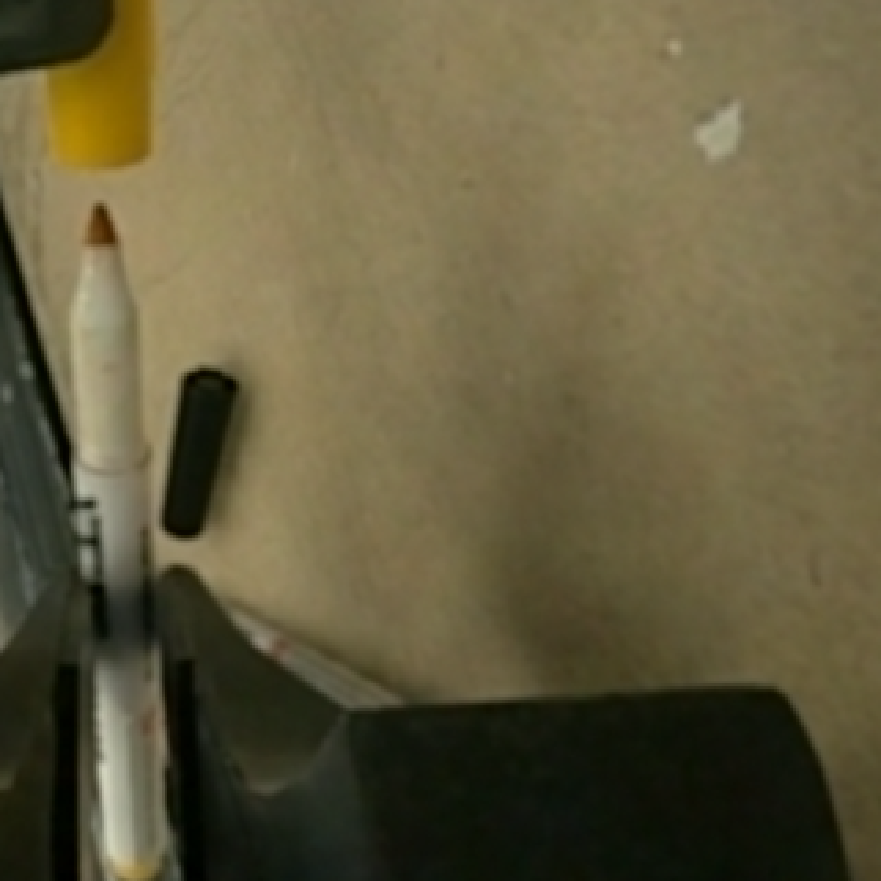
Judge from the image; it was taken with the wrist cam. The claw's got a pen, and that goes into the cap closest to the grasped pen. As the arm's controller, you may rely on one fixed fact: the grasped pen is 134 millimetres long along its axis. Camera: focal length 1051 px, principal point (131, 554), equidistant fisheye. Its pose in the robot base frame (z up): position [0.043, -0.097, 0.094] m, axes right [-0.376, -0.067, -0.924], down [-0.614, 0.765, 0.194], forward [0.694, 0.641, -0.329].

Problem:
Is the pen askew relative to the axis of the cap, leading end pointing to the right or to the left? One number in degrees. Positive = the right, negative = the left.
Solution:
0
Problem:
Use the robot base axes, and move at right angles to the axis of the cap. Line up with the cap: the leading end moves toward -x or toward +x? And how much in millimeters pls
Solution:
2 mm +x
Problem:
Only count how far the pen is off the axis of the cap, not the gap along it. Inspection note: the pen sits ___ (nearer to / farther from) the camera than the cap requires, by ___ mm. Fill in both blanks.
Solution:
Nearer to, 2 mm
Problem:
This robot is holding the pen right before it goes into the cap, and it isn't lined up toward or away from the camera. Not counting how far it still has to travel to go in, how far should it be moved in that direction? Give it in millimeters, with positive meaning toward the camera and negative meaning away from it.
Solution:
-2 mm
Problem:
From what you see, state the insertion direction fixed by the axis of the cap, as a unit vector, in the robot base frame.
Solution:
[0.00, -0.99, 0.11]
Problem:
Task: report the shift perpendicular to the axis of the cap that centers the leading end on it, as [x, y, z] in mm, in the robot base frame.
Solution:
[2.0, -0.1, -1.3]
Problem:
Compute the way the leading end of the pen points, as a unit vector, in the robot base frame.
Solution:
[-0.01, -0.99, 0.11]
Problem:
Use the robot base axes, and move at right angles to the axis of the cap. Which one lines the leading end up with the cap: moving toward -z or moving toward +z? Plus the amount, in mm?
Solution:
1 mm -z
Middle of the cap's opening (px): (102, 153)
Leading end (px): (99, 203)
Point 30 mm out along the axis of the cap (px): (114, 384)
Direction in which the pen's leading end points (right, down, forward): [-0.03, -0.73, -0.68]
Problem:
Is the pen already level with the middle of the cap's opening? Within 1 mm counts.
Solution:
No
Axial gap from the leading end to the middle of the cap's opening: 5 mm
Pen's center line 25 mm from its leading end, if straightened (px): (110, 395)
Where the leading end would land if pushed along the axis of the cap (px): (97, 160)
